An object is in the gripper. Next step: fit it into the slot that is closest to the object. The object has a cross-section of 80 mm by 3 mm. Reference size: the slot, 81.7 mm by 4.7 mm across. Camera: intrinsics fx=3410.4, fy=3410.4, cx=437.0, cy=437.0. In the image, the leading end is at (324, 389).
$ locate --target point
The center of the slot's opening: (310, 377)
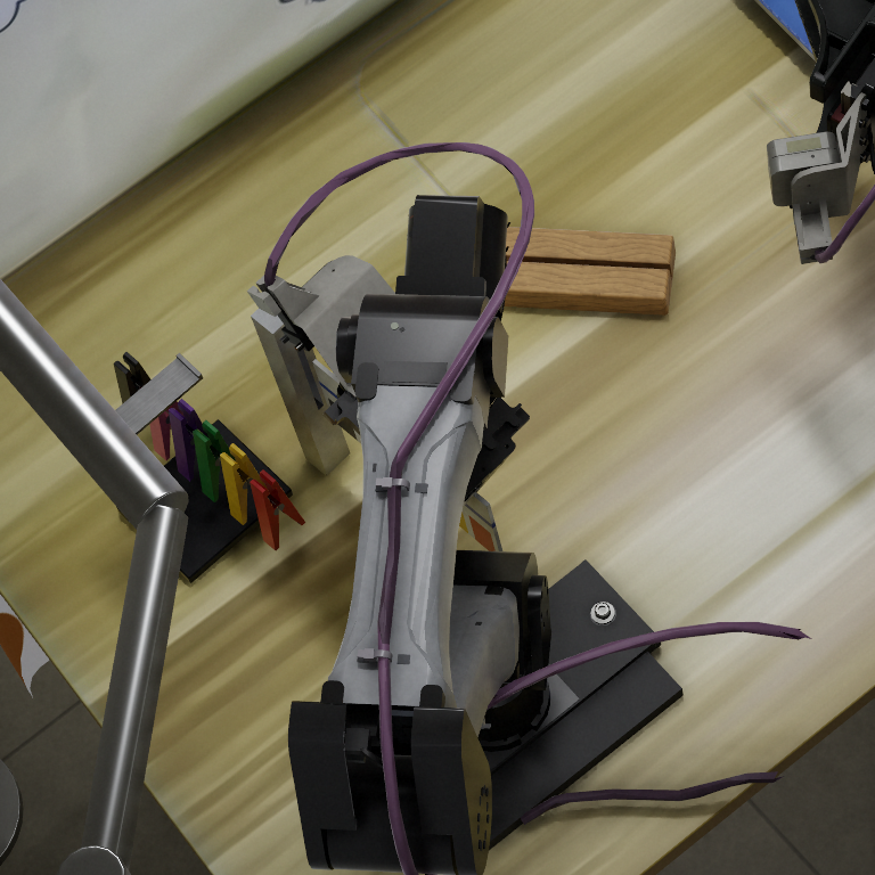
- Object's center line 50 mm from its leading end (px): (379, 436)
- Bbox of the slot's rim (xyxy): [295, 343, 323, 410]
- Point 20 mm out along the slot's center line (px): (332, 395)
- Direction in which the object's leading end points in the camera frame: [-0.71, -0.58, 0.40]
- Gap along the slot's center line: 6 mm
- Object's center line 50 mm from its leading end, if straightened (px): (379, 435)
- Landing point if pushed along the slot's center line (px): (317, 384)
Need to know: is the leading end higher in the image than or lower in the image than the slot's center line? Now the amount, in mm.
0 mm
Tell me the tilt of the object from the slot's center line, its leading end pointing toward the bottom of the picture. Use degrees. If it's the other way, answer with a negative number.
-0.4
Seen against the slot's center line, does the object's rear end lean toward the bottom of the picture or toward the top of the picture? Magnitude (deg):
Down, 0.4°
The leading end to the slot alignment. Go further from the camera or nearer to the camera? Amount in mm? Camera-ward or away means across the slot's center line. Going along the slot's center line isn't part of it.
Nearer, 14 mm
